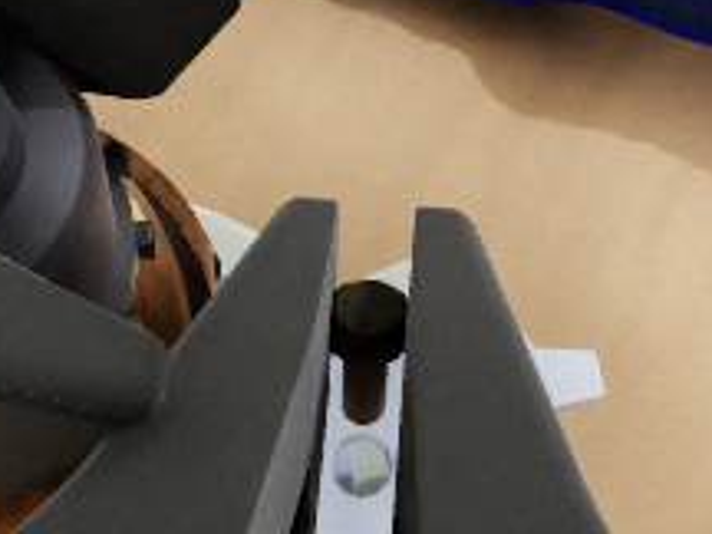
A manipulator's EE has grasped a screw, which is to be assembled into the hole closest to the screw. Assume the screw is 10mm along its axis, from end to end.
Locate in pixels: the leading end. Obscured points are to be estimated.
(363, 410)
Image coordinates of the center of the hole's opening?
(360, 465)
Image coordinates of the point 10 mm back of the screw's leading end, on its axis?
(368, 305)
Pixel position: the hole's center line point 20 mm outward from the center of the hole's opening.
(369, 359)
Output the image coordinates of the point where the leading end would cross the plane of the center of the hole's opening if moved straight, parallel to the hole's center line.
(356, 493)
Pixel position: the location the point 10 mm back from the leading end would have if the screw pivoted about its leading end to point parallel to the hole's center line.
(367, 349)
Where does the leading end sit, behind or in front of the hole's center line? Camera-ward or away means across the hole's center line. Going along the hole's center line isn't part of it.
In front
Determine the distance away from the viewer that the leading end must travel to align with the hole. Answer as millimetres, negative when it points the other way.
1.9
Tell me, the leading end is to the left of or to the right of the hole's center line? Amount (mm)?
0.1 mm left
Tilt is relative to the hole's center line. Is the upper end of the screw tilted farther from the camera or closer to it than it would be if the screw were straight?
farther
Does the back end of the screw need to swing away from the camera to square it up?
No
